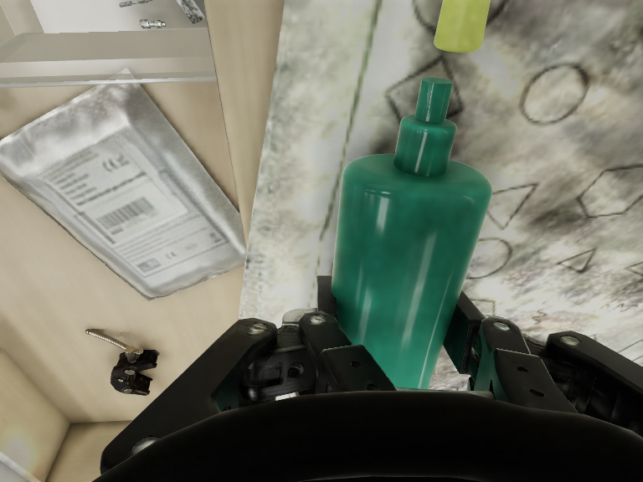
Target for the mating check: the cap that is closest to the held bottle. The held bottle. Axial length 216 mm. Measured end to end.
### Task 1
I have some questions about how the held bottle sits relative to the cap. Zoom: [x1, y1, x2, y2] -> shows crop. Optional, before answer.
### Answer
[380, 0, 550, 170]
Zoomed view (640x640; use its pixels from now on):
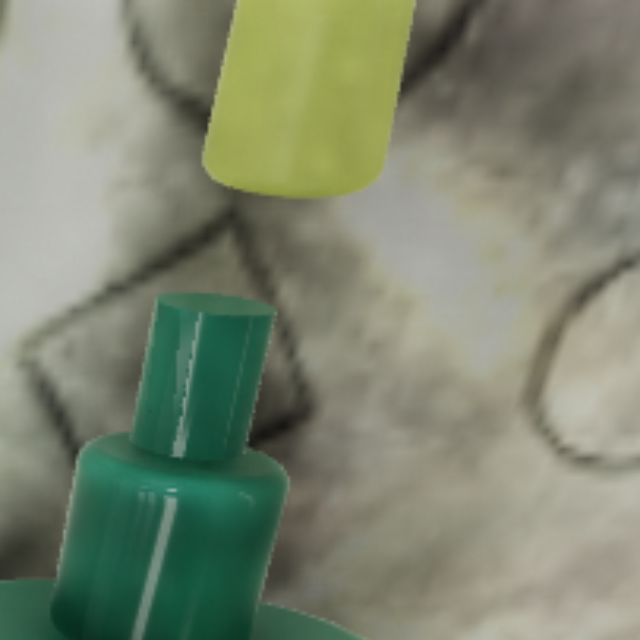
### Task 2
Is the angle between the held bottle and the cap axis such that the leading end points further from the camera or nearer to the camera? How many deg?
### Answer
further, 9 degrees
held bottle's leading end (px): (215, 303)
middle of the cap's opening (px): (288, 176)
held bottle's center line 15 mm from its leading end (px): (174, 507)
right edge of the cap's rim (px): (363, 182)
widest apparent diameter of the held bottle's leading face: 121 px
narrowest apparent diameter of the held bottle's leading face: 20 px
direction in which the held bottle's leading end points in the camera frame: [0.06, -0.84, -0.54]
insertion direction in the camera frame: [0.00, -0.76, -0.65]
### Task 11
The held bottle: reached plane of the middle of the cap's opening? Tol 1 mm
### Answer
no
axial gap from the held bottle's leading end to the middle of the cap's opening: 9 mm
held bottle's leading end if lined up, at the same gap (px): (261, 308)
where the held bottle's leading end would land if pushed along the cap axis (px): (240, 172)
